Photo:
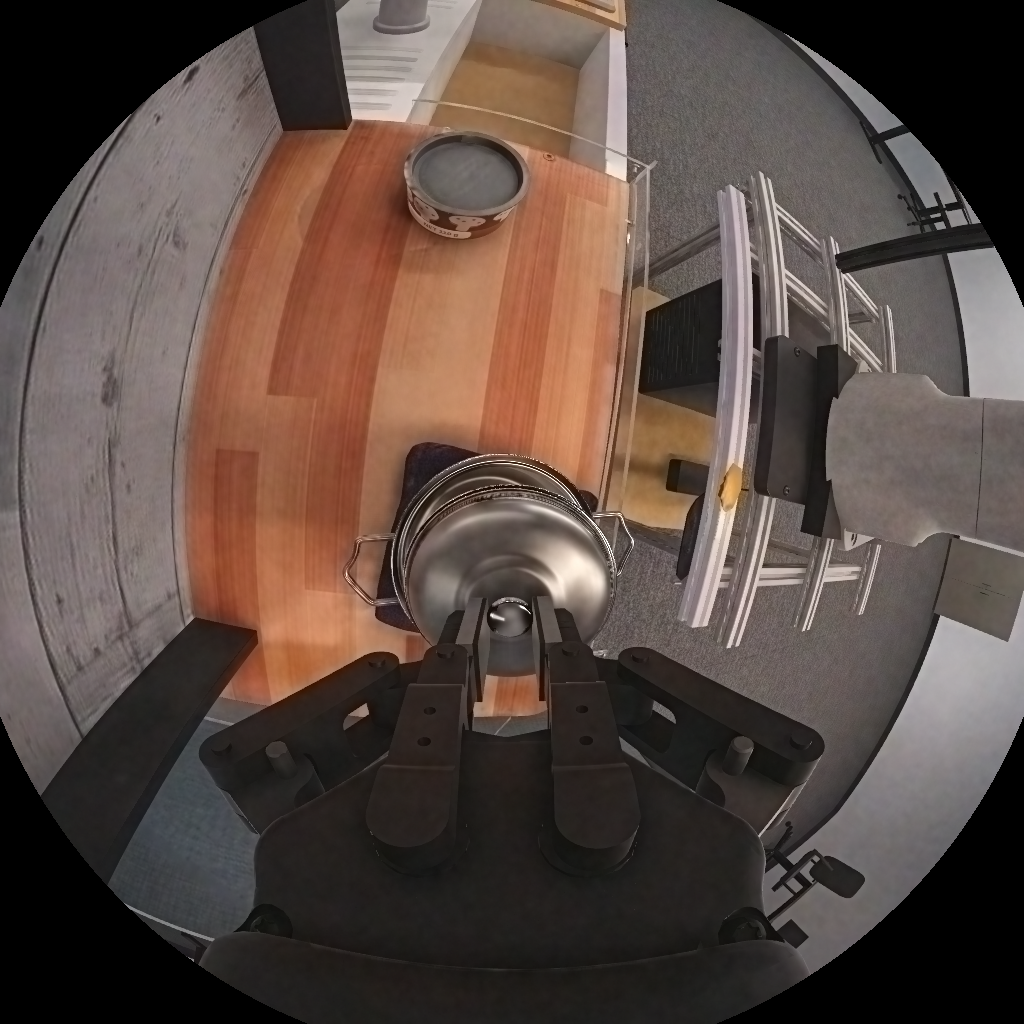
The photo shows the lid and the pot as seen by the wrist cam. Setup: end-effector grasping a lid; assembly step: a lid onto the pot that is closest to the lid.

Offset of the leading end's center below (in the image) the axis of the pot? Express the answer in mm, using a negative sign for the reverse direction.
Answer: +7.1
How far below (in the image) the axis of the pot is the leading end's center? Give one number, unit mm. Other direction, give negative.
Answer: +7.1
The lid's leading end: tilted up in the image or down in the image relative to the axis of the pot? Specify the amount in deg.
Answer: Up, 5°
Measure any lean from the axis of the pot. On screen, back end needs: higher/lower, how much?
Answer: Higher, 5°
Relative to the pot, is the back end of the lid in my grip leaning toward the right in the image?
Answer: No
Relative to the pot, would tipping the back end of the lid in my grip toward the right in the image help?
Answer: Yes
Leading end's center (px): (509, 591)
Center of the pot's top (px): (500, 562)
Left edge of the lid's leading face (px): (403, 587)
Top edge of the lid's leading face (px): (509, 483)
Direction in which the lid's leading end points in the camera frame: [-0.01, -0.26, 0.96]
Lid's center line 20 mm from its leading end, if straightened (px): (524, 611)
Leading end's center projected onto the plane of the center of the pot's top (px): (499, 577)
